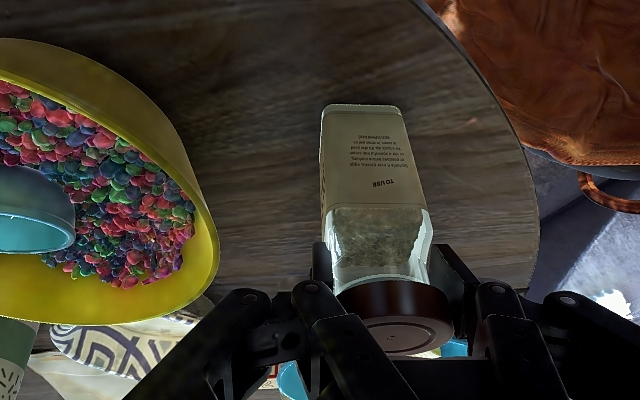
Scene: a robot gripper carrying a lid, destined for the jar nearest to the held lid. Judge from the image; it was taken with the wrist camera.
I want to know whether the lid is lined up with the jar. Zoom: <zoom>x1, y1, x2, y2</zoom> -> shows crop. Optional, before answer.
<zoom>270, 200, 460, 390</zoom>
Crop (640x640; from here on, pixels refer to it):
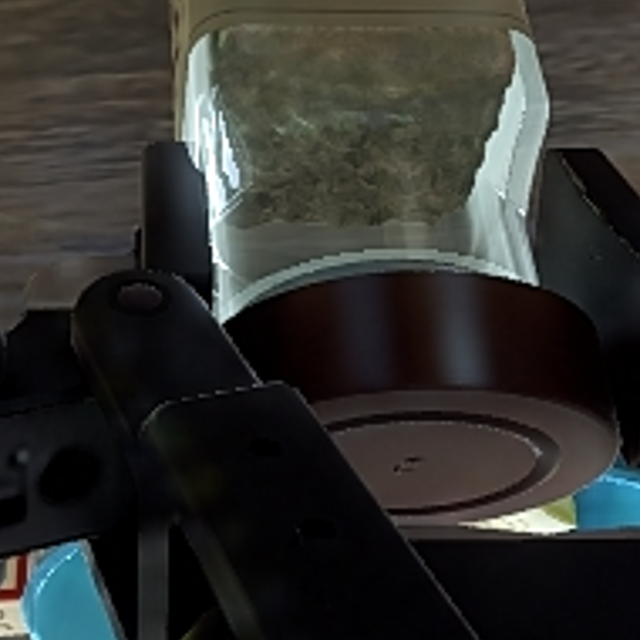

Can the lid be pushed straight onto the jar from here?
Not yet. Tilt the lid's back end 4° nearer to the camera, pivoting on its leading end. Move the lid 0.002 m to the left. Then guide it straight on.
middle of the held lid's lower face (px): (395, 358)
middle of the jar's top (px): (374, 340)
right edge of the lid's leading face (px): (597, 343)
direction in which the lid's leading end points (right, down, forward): [0.00, -0.78, 0.62]
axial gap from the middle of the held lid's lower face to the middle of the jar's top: 0.002 m
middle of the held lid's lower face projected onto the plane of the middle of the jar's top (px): (393, 341)
